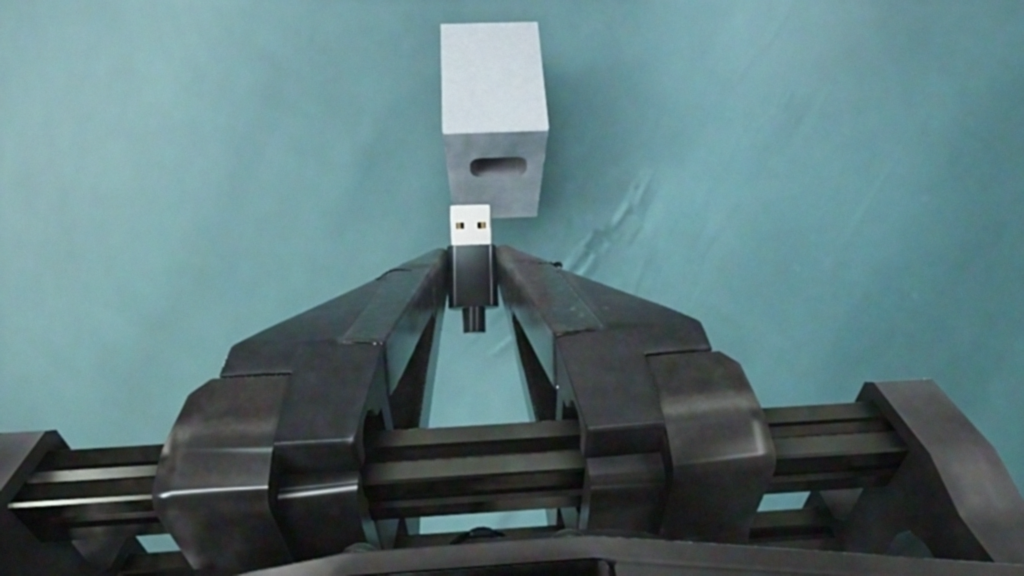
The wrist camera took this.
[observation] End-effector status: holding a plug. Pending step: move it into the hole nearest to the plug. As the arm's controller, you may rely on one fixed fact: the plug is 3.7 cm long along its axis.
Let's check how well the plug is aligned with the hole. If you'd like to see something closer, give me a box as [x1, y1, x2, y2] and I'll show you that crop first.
[370, 110, 620, 360]
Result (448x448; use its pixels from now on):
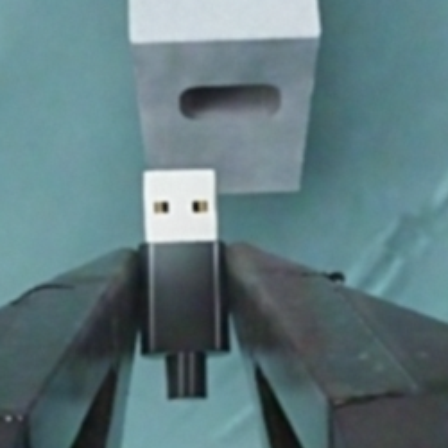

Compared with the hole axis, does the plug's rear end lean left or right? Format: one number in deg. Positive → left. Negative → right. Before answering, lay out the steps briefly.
Leading end at (179,175)
30 mm back along its center line: (185,356)
If it were straight, that would be at (186,345)
The difference has a component of 1.9 px left
At about 6.43 px/mm, that's 1.9 / 6.43 = 0.3 mm
Its rear end leans asin(0.3 / 30) = 1° that way, so its leading end points right
Final answer: +1

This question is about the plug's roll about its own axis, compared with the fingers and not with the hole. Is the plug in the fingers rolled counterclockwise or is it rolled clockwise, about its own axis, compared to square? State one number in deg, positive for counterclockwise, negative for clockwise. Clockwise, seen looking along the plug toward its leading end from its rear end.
-1

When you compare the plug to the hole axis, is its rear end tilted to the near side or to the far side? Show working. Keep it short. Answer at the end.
If it were straight, the plug would be seen about 59° from end-on
It's seen about 72° from end-on
Its rear end leans 72 - 59 = 13° to the far side, so its leading end points to the near side
Final answer: Far side

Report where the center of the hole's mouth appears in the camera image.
(230,103)

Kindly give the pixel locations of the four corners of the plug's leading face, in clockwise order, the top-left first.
(142,172), (216,170), (215,178), (143,180)

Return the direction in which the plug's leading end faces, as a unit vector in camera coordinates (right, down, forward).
[-0.05, -0.98, 0.18]

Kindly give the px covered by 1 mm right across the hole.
5.9

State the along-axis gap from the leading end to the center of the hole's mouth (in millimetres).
13.9 mm

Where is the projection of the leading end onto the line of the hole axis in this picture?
(234,173)

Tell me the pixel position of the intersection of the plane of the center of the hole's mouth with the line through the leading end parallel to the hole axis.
(176,104)

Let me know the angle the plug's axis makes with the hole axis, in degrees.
13 deg
